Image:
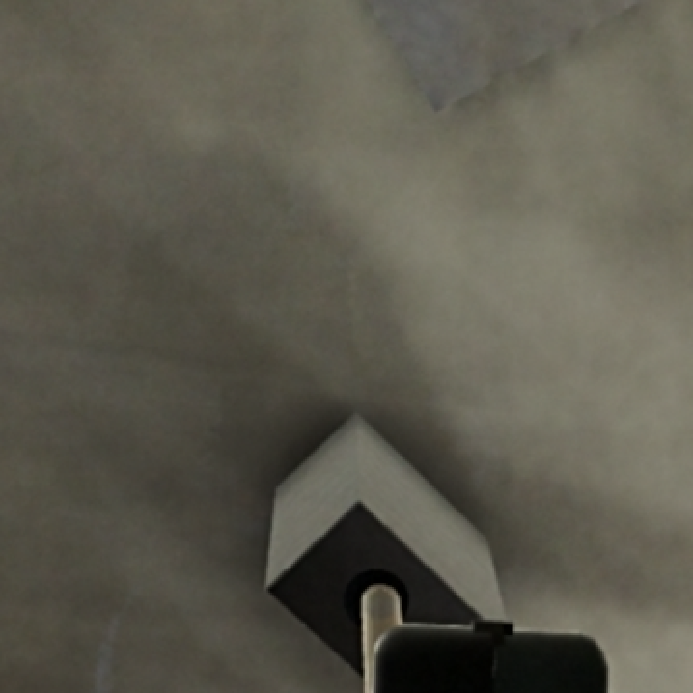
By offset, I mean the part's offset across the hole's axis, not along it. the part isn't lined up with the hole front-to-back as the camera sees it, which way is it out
forward, toward the camera
